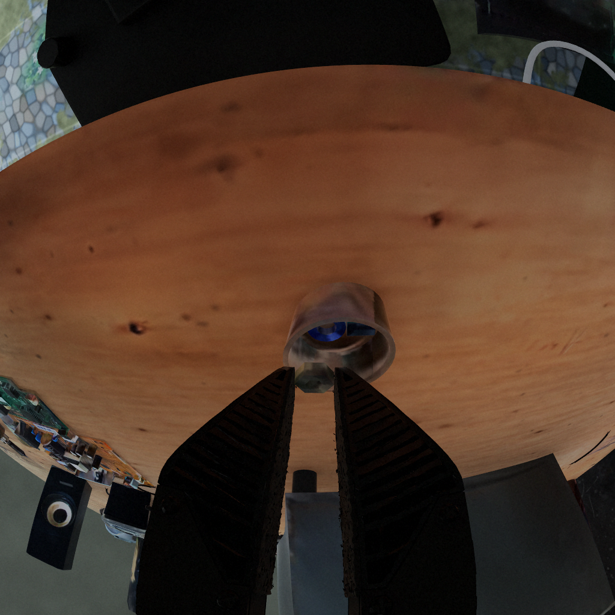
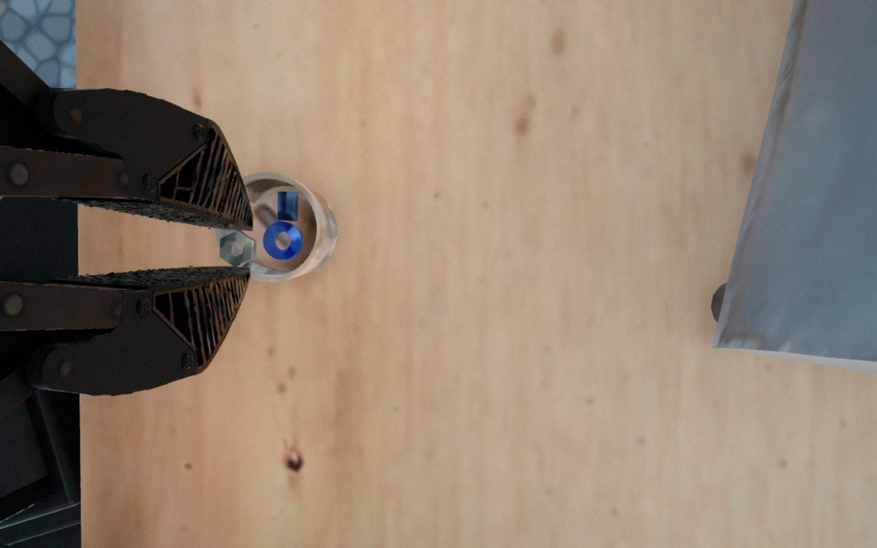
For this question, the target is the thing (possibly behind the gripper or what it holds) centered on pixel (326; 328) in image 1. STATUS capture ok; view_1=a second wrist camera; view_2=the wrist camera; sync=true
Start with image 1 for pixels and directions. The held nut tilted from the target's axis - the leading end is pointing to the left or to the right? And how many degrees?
Right, 1 deg
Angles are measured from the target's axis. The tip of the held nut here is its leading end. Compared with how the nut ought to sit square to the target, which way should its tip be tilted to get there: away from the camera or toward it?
Away from the camera
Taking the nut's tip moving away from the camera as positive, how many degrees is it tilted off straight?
-5°
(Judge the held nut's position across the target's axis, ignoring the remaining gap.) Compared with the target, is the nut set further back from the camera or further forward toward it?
Further forward
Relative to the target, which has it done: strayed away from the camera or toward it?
toward
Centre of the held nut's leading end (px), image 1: (314,372)
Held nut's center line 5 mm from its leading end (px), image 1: (314,384)
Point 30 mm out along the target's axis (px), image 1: (328,388)
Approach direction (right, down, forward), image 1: [0.02, -0.64, 0.77]
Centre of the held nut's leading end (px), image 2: (240,248)
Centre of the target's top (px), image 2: (281,240)
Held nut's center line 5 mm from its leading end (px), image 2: (235,248)
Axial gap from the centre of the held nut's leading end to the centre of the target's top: 26.7 mm
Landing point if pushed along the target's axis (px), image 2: (268,251)
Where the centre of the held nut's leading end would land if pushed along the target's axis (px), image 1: (314,318)
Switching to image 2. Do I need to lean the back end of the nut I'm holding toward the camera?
No.
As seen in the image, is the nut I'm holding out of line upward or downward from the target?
downward
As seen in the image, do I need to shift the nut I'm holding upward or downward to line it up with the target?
upward
